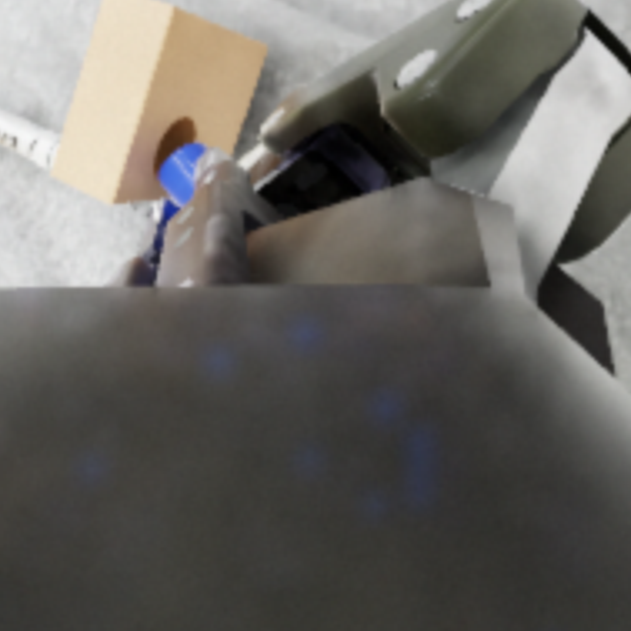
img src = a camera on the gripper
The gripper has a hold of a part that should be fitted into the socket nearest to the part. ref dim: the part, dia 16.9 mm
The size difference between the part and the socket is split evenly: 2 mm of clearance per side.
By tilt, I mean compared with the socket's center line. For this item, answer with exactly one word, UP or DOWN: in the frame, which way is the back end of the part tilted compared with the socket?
DOWN

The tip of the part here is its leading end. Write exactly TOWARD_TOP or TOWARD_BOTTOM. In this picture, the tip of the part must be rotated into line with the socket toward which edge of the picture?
TOWARD_BOTTOM

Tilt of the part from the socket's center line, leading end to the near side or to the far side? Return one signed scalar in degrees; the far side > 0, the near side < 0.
5

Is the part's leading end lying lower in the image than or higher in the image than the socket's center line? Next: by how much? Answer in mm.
Lower, 2.7 mm

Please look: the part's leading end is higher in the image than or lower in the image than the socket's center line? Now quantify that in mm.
Lower, 2.7 mm
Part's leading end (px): [183, 164]
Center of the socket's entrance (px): [175, 150]
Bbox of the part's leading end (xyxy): [158, 142, 207, 185]
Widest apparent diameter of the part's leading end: 59 px
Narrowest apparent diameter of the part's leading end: 29 px
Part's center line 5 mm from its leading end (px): [192, 176]
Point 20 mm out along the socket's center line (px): [233, 175]
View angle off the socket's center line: 62°
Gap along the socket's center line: 5.5 mm
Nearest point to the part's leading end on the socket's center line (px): [190, 157]
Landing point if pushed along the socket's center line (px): [167, 157]
